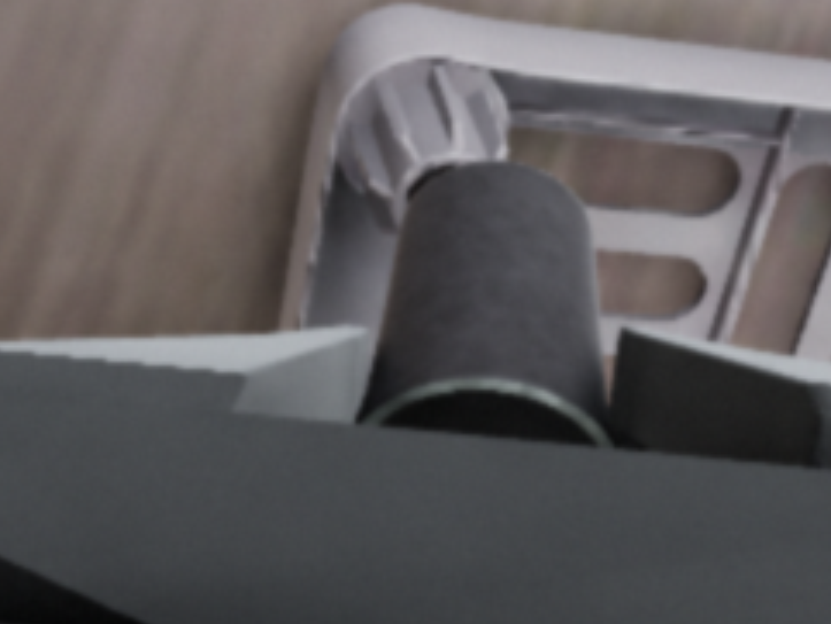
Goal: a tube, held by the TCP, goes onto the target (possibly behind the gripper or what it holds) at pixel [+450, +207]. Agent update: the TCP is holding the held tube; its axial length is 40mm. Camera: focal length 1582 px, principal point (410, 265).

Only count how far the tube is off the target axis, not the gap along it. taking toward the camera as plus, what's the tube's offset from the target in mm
+0.9 mm
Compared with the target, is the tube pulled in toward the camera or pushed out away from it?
Pulled in
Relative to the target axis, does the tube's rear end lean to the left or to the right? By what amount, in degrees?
left, 15 deg
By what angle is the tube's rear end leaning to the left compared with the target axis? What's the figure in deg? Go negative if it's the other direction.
15
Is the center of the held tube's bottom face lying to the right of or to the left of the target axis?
right
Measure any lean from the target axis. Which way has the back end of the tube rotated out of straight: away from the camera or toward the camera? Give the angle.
Away from the camera, 4°
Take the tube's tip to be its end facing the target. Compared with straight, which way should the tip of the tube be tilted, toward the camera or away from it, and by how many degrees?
Away from the camera, 4°
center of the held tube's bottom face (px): (496, 232)
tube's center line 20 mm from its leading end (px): (489, 346)
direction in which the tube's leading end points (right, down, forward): [0.08, -0.63, 0.77]
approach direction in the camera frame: [-0.14, -0.51, 0.85]
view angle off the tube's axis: 38 deg
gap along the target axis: 0.0109 m
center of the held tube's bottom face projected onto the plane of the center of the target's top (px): (479, 189)
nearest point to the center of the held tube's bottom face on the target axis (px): (465, 251)
